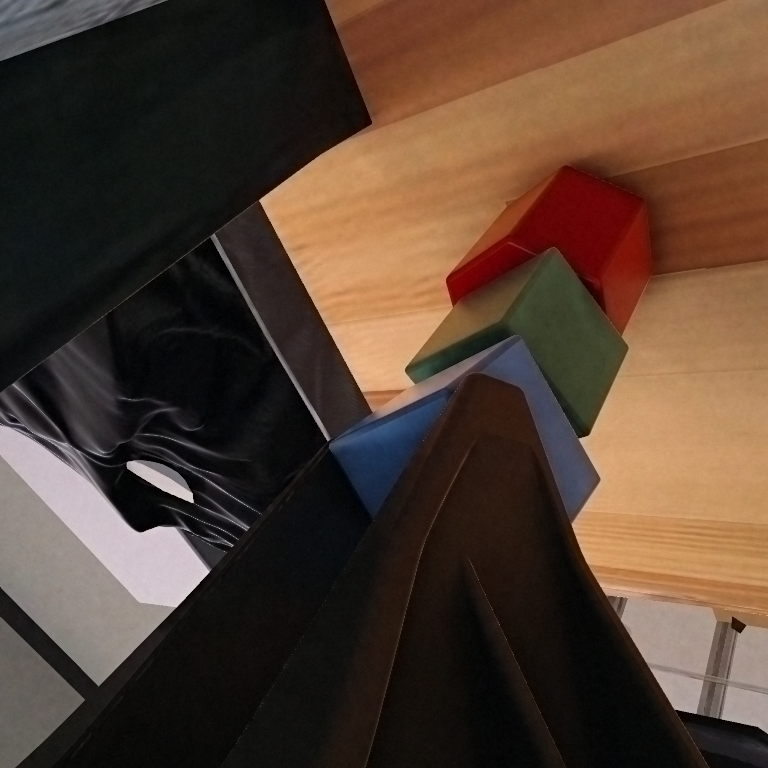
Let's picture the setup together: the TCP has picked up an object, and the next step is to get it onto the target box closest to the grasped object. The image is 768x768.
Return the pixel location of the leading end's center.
(499, 431)
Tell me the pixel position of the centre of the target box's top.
(490, 402)
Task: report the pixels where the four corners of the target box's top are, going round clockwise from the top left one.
(400, 371), (501, 321), (592, 438), (482, 468)
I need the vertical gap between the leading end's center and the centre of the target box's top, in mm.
7 mm
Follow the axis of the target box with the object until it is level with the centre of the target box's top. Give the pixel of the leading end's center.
(514, 406)
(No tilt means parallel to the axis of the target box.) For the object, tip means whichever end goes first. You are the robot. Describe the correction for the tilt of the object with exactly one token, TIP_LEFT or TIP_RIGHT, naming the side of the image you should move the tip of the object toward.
TIP_LEFT
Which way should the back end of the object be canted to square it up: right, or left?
It should be canted right.
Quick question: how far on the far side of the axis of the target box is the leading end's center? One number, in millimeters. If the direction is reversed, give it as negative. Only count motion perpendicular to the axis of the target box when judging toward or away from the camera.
-2
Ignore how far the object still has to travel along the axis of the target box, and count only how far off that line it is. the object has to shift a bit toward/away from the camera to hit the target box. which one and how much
away, 2 mm
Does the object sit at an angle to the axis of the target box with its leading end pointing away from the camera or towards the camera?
away
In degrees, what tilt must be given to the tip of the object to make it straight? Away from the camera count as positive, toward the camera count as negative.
-14°
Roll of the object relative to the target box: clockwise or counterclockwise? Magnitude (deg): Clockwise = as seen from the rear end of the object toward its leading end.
0°
